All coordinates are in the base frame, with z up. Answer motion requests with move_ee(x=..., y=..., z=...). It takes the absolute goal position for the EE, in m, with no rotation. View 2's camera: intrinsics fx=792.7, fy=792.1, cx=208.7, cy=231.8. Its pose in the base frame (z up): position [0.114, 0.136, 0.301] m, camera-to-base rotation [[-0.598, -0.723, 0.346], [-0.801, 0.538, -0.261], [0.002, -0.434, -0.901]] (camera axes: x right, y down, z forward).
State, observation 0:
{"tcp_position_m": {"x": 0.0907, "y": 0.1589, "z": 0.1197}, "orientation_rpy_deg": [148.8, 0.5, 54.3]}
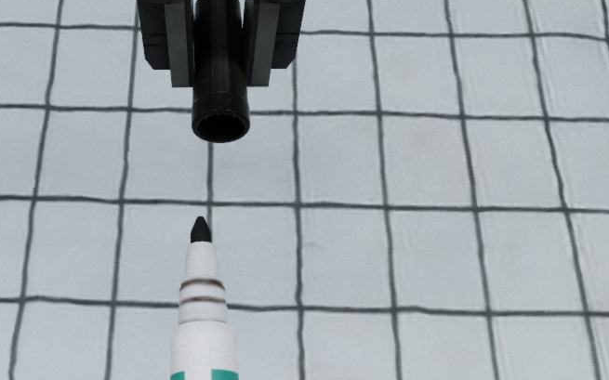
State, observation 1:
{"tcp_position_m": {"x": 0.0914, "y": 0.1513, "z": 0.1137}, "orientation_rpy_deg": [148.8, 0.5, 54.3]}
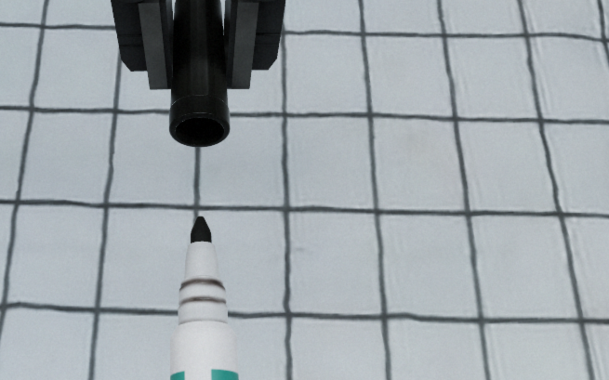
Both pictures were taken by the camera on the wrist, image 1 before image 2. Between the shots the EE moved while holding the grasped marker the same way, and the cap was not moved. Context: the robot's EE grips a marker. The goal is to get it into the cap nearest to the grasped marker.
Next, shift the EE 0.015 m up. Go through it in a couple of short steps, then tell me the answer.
Now at {"x": 0.0914, "y": 0.1513, "z": 0.1137}
Move by {"x": 0.0000, "y": 0.0000, "z": 0.0150}
x: 0.0914 + 0.0000 = 0.0914
y: 0.1513 + 0.0000 = 0.1513
z: 0.1137 + 0.0150 = 0.1287
Answer: move_ee(x=0.0914, y=0.1513, z=0.1287)
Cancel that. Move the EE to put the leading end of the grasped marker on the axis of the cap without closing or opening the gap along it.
move_ee(x=0.0914, y=0.1512, z=0.1177)
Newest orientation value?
[148.8, 0.5, 54.3]
